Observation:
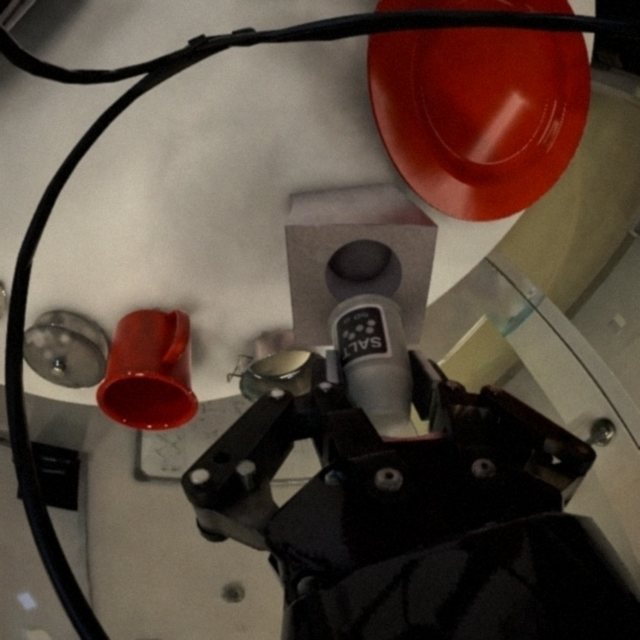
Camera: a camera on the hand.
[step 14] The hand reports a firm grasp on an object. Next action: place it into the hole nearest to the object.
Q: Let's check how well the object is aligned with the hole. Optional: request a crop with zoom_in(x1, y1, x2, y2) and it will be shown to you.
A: zoom_in(170, 250, 490, 570)
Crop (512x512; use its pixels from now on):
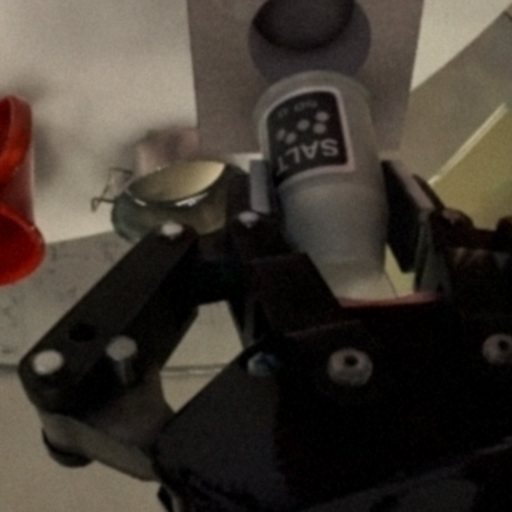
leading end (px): (313, 116)
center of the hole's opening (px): (310, 41)
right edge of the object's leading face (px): (373, 105)
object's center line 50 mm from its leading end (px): (330, 226)
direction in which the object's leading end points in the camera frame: [-0.01, -0.67, 0.74]
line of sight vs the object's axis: 43 degrees
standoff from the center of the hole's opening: 0.0169 m
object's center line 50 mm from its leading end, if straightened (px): (328, 212)
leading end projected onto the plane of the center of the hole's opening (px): (309, 92)
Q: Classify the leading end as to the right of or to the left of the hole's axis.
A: left
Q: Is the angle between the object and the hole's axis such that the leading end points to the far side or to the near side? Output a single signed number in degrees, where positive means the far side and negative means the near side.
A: -8
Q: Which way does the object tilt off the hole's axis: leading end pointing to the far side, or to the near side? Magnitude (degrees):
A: near side, 8 degrees
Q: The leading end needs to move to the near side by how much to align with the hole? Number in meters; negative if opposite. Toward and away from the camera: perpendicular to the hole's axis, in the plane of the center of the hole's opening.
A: +0.0227
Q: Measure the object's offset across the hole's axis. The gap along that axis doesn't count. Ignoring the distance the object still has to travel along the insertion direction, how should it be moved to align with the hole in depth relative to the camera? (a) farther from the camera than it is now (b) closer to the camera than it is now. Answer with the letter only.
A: b
